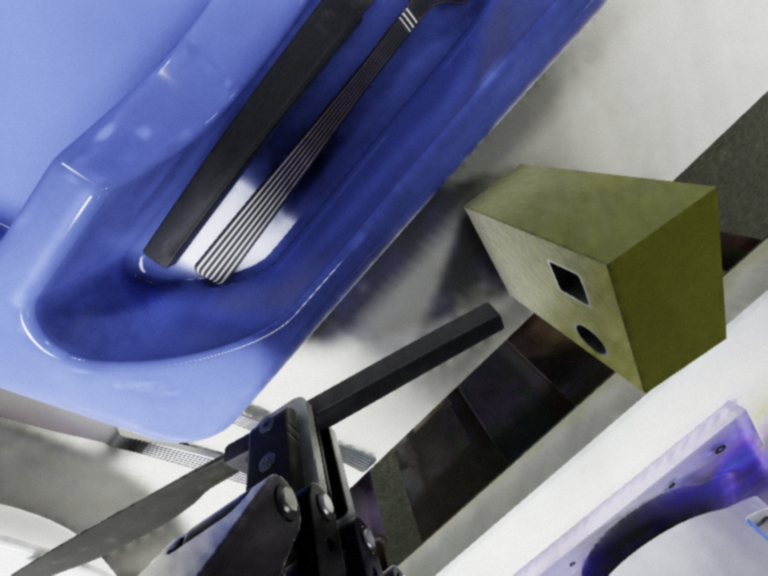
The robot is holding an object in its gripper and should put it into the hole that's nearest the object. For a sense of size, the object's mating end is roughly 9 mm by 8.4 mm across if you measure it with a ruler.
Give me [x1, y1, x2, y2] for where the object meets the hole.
[390, 130, 640, 380]
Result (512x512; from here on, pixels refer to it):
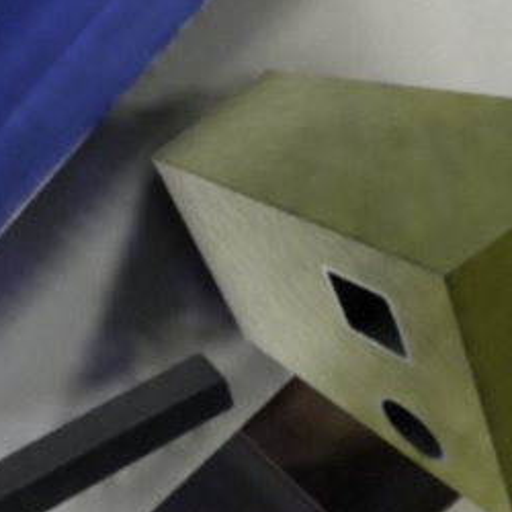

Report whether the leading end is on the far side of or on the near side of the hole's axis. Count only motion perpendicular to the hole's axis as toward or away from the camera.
Far side

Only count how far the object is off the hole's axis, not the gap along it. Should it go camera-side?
Yes.

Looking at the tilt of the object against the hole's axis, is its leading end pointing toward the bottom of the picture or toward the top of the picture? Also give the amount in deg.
6° down

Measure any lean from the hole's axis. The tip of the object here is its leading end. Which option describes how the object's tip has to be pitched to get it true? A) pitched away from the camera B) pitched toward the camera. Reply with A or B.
B

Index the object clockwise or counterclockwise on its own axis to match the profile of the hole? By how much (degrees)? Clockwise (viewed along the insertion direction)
7° counterclockwise

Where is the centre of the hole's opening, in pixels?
[366, 314]

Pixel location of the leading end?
[218, 378]

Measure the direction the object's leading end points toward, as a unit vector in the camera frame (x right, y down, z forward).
[0.87, -0.50, -0.04]

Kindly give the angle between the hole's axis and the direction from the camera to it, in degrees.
69

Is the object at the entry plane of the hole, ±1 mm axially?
No

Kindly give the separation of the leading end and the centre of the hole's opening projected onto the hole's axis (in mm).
24.3

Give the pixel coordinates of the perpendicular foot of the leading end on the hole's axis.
[245, 400]

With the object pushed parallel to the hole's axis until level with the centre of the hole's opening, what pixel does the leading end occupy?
[331, 297]
